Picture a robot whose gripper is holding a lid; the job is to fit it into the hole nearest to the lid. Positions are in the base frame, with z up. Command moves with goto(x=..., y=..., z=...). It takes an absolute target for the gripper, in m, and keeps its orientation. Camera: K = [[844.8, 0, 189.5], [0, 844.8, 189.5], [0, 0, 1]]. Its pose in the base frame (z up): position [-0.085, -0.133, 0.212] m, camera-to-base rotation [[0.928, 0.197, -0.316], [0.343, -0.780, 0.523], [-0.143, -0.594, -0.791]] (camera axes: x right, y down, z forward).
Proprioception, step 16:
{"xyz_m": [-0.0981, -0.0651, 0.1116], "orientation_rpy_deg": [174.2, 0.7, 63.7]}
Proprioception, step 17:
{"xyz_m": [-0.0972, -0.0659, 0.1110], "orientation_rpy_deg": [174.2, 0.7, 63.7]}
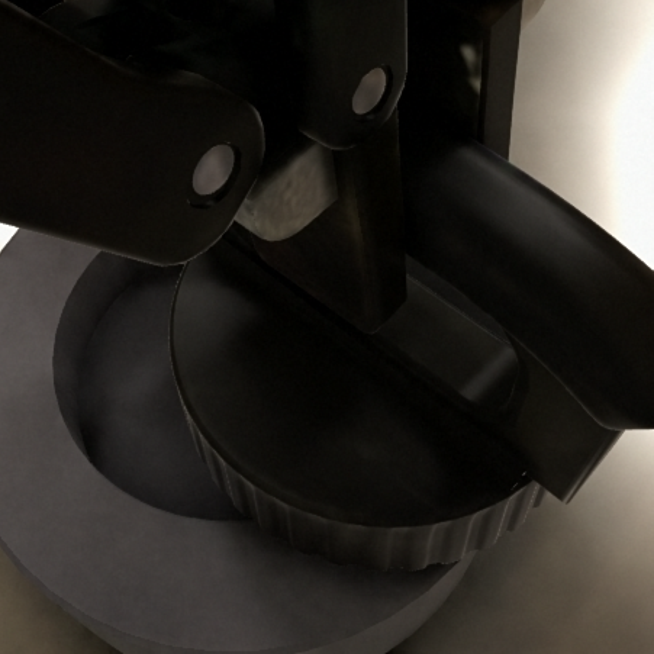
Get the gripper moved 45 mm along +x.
goto(x=-0.0522, y=-0.0659, z=0.1110)

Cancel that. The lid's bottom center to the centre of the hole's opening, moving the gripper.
goto(x=-0.1254, y=-0.0653, z=0.1091)

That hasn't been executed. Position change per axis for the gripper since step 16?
[0.0009, -0.0008, -0.0006]
